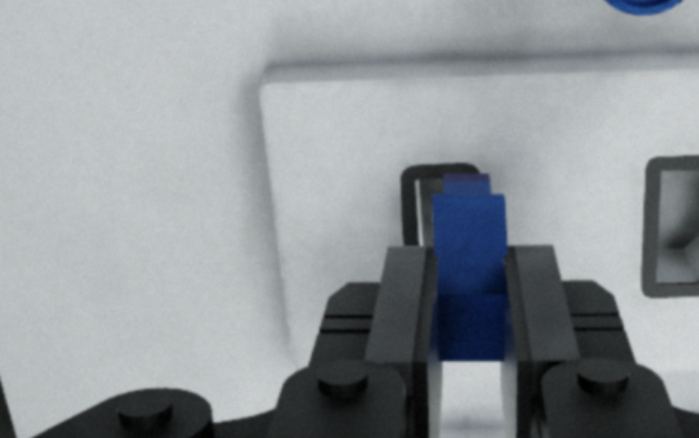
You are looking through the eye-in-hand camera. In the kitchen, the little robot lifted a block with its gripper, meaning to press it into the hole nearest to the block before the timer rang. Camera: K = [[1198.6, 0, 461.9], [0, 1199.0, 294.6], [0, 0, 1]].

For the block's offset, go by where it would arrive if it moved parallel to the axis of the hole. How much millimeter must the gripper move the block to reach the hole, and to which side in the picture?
3.4 mm to the left

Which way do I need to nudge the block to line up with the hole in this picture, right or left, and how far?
Left, 3.4 mm

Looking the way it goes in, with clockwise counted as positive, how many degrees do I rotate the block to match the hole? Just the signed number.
-2.1

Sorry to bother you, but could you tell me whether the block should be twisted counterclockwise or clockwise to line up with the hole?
Counterclockwise

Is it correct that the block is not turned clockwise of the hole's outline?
No

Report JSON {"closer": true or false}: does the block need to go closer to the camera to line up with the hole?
{"closer": false}
